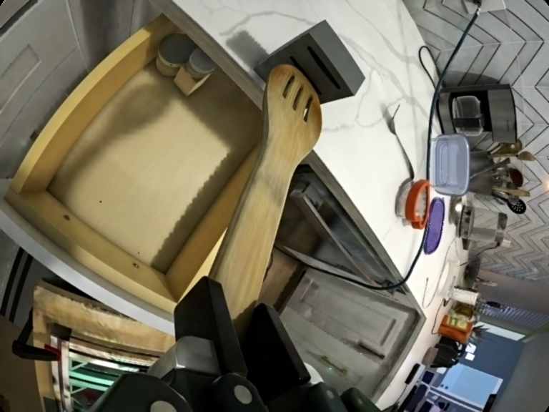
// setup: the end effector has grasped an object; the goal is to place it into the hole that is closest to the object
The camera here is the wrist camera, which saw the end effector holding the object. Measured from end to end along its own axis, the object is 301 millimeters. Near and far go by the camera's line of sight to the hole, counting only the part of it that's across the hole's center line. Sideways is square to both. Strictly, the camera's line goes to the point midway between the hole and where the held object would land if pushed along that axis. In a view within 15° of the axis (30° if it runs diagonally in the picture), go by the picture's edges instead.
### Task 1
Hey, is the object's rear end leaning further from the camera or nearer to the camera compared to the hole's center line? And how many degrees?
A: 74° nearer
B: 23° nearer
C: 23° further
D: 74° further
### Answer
B

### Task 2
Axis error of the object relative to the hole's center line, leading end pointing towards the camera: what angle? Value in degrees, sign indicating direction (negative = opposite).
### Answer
-23

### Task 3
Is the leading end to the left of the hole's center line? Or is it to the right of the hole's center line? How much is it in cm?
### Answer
Right, 0.1 cm

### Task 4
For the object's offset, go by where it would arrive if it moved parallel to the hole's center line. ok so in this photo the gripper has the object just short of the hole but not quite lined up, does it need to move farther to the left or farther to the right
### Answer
farther to the left

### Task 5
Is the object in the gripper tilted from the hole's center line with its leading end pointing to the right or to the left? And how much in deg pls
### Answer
Left, 8°

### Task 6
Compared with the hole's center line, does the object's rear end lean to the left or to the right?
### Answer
Right

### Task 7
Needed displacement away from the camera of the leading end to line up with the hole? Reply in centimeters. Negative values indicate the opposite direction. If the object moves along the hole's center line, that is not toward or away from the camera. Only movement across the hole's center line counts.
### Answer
-0.1
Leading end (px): [305, 78]
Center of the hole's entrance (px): [305, 76]
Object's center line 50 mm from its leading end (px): [296, 104]
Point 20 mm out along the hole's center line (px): [294, 88]
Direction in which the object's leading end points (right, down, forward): [0.24, -0.80, 0.54]
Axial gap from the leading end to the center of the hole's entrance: 0.2 cm
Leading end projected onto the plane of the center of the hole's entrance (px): [306, 77]
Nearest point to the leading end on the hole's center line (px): [304, 77]
